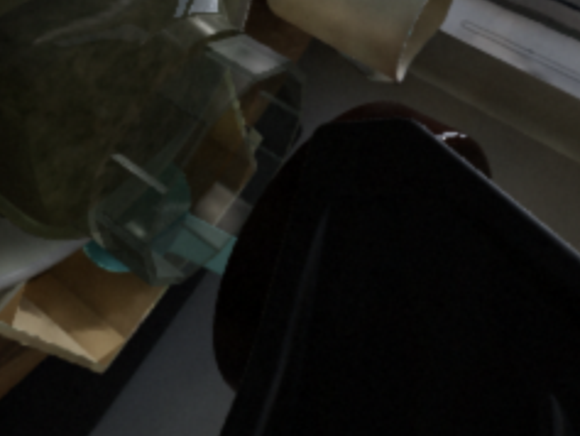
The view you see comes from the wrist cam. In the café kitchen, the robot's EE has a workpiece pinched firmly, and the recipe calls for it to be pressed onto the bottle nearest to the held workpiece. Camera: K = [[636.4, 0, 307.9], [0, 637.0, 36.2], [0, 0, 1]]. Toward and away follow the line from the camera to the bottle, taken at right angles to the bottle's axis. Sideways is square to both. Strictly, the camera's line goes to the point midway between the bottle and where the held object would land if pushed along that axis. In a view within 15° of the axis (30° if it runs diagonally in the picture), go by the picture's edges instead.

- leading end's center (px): (337, 248)
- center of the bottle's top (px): (235, 174)
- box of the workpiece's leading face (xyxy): [211, 99, 429, 396]
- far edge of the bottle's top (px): (265, 195)
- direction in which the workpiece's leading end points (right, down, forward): [-0.71, -0.29, 0.64]
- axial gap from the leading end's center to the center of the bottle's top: 19 mm
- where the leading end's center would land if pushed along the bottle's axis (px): (232, 177)
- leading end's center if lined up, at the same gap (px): (340, 244)
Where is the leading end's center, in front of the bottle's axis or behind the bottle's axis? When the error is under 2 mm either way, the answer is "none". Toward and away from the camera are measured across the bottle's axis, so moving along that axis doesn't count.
none
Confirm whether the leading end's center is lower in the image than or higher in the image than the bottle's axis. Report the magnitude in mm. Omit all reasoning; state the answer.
1 mm lower
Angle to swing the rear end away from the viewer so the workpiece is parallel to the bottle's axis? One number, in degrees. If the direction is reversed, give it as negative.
20
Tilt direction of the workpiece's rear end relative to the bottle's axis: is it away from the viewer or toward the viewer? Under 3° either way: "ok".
toward
